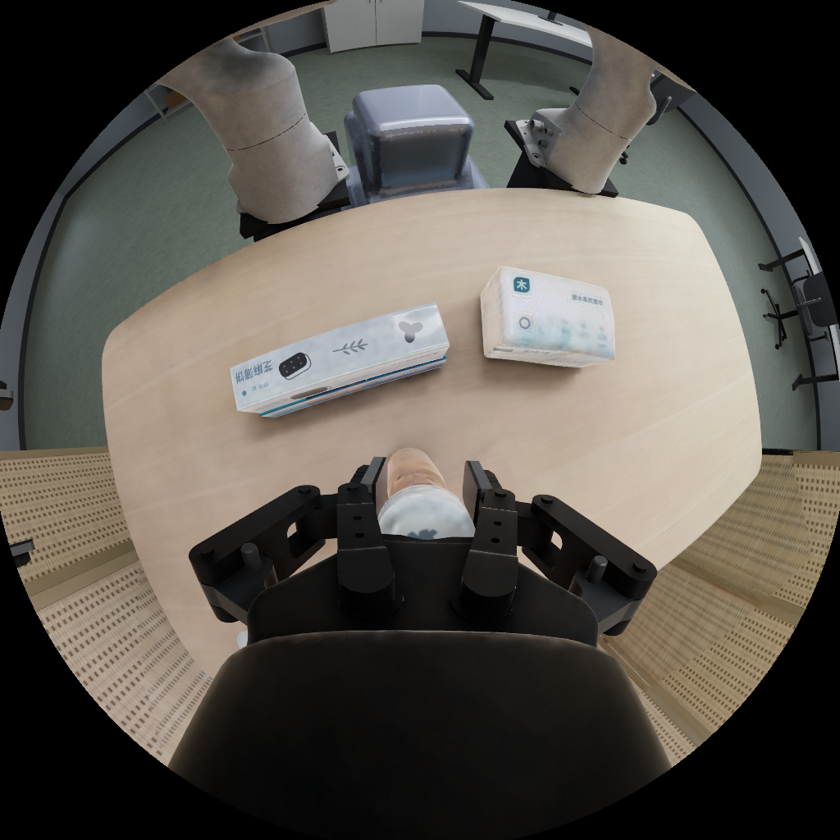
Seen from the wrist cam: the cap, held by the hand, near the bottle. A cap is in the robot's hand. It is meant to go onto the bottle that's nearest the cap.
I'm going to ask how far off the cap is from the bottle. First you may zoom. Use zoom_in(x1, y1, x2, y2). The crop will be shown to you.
zoom_in(360, 410, 520, 570)
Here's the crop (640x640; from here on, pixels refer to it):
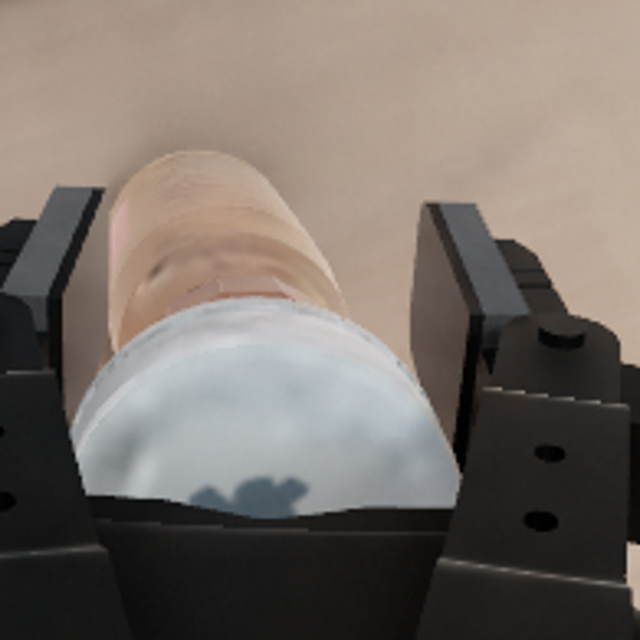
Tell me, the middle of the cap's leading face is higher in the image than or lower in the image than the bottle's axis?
Higher
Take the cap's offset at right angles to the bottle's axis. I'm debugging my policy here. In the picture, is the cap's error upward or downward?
Upward
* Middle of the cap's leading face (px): (254, 479)
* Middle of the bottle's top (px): (250, 393)
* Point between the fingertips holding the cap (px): (262, 278)
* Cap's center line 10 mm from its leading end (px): (257, 510)
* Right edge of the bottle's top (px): (358, 390)
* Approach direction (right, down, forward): [-0.06, 0.02, 1.00]
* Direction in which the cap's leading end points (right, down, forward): [-0.01, 0.05, 1.00]
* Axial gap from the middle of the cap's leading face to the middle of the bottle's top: 64 mm
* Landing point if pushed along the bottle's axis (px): (227, 344)
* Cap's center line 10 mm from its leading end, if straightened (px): (261, 513)
